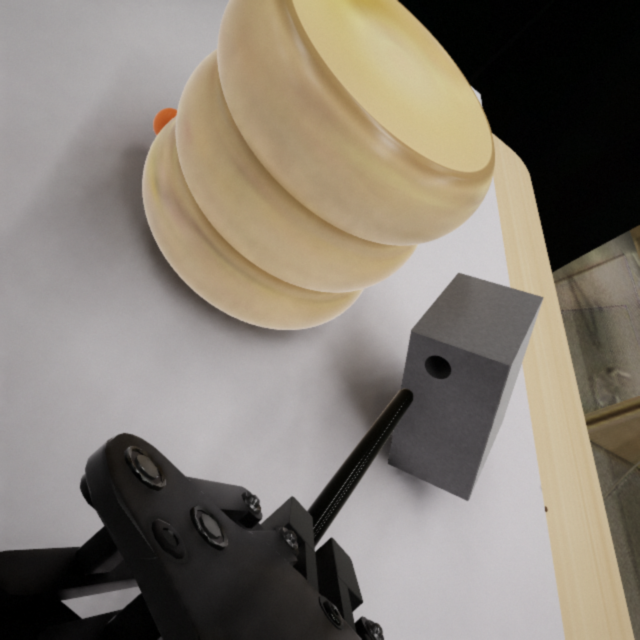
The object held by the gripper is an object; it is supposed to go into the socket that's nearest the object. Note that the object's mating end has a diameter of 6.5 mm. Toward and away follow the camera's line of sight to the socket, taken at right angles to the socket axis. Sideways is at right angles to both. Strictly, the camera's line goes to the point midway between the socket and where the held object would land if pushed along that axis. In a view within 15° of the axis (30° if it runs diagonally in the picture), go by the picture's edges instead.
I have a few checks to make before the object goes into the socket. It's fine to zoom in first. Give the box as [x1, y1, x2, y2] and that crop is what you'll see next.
[370, 330, 470, 430]
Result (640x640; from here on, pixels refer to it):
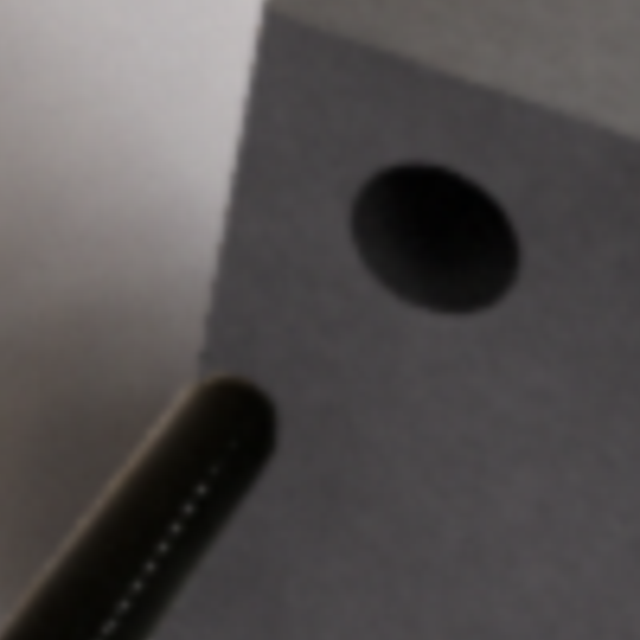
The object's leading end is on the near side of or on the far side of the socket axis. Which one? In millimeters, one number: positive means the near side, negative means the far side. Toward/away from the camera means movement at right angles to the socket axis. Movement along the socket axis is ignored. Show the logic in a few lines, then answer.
Leading end at x=245, y=399, socket at x=434, y=239
Gap along the axis ≈ 15.6 mm
Pushed straight in, it lands at x=352, y=246
Its miss has a component of 51.1 px to the far side
Scale that way ≈ 13.99 px/mm
Offset = 51.1 / 13.99 = 3.7 mm
Answer: -3.7
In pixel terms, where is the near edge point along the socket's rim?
x=474, y=182
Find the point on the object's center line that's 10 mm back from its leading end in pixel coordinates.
x=170, y=506
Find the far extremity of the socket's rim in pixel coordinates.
x=395, y=295
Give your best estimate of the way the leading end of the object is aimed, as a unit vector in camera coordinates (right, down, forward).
[0.51, -0.44, 0.74]
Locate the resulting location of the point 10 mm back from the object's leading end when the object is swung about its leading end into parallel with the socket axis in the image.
x=169, y=507
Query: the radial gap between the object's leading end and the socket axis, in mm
5.0 mm
